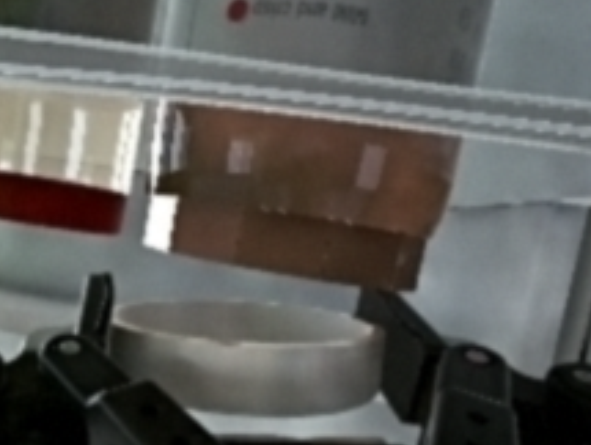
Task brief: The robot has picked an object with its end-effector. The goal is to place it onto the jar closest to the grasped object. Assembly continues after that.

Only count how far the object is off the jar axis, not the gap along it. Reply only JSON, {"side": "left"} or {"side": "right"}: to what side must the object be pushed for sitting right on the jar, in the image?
{"side": "right"}

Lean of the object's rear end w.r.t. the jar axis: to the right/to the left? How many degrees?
7 degrees right

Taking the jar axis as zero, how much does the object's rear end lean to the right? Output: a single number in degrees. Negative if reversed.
7
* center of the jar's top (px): (273, 265)
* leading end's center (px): (238, 317)
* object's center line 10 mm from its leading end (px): (236, 353)

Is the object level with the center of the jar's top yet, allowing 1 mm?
no
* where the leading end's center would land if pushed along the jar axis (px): (248, 260)
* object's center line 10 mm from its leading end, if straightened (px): (231, 352)
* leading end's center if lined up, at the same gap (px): (261, 325)
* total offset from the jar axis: 8.9 mm
